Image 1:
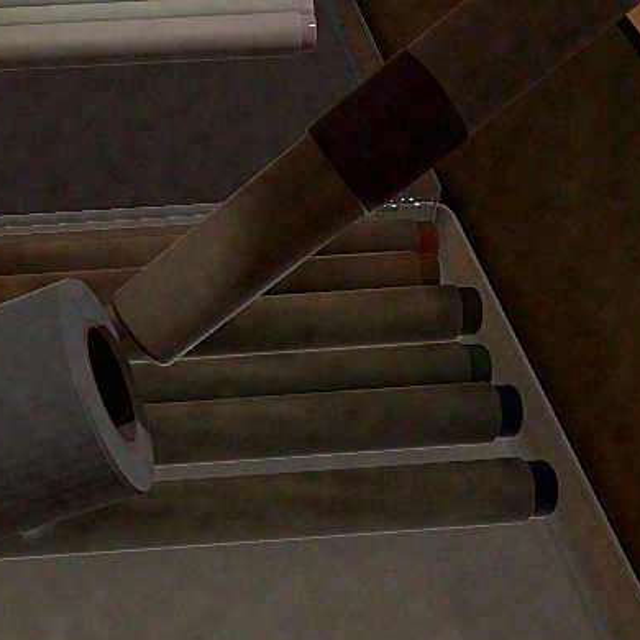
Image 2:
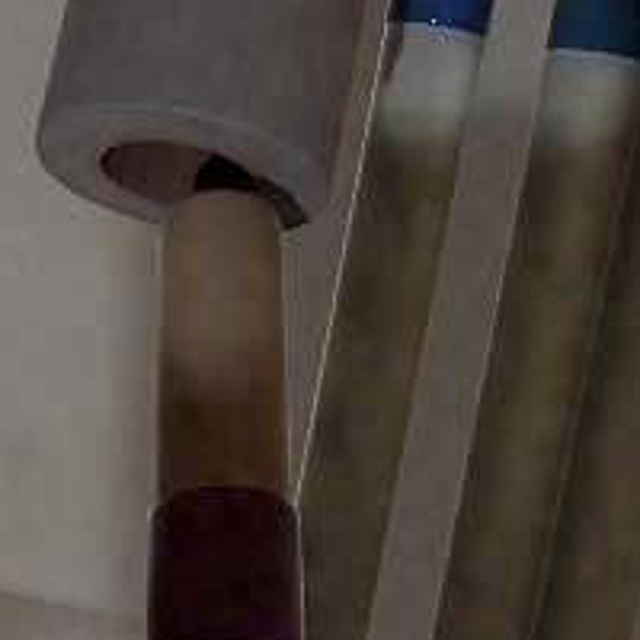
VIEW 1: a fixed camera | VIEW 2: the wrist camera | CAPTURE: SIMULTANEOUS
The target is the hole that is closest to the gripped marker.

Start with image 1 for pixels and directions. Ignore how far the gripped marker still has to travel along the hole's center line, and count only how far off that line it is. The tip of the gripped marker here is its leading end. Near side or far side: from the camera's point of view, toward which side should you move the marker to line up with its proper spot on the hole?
Near side
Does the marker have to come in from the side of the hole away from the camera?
Yes
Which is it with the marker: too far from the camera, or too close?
Too far from the camera, 1.6 mm.
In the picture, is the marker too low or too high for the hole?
It's too high in the picture.
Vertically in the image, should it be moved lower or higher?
Lower
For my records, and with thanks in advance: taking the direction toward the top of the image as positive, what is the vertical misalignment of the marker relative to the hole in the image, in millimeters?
+4.3 mm
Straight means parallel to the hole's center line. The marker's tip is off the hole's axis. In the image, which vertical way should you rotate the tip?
Up
